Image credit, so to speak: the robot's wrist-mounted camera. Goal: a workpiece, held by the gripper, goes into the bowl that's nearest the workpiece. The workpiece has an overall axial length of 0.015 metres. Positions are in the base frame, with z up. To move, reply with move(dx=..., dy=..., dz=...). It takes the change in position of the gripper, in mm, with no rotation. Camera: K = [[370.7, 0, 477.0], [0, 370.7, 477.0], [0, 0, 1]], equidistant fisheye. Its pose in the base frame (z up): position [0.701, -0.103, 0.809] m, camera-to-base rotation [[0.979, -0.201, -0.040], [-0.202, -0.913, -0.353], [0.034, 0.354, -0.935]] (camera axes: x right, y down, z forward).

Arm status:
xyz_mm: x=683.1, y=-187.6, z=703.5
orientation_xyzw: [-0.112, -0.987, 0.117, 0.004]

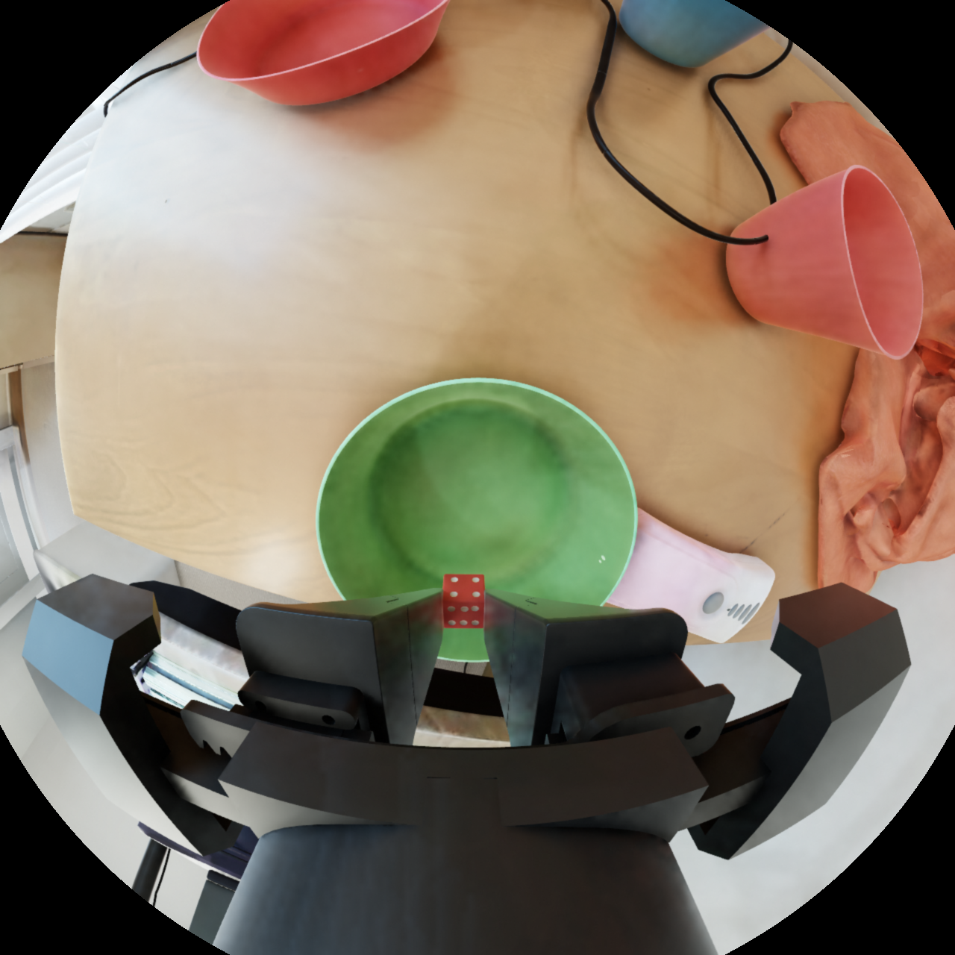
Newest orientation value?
[-0.112, -0.987, 0.117, 0.004]
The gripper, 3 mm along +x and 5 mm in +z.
move(dx=3.0, dy=0.0, dz=5.0)
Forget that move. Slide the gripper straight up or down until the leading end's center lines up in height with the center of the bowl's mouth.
move(dx=0.0, dy=0.0, dz=-1.7)
